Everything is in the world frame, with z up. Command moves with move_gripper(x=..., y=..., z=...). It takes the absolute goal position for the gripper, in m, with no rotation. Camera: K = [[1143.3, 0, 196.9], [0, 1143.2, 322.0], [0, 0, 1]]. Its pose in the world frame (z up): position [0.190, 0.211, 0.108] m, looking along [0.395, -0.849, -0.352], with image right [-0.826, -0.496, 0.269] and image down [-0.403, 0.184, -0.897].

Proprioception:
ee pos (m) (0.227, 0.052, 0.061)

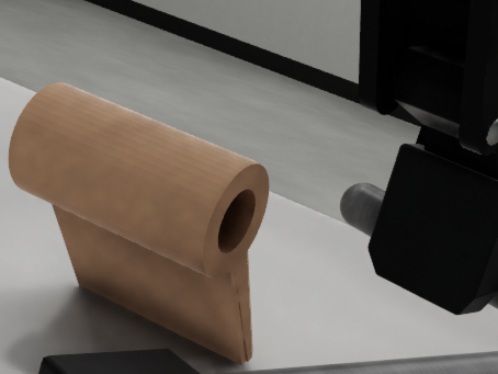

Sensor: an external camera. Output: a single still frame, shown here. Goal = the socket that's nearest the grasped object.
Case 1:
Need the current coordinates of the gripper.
(0.227, 0.052, 0.061)
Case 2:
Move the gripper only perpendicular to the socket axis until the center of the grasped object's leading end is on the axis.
move_gripper(x=0.227, y=0.055, z=0.051)
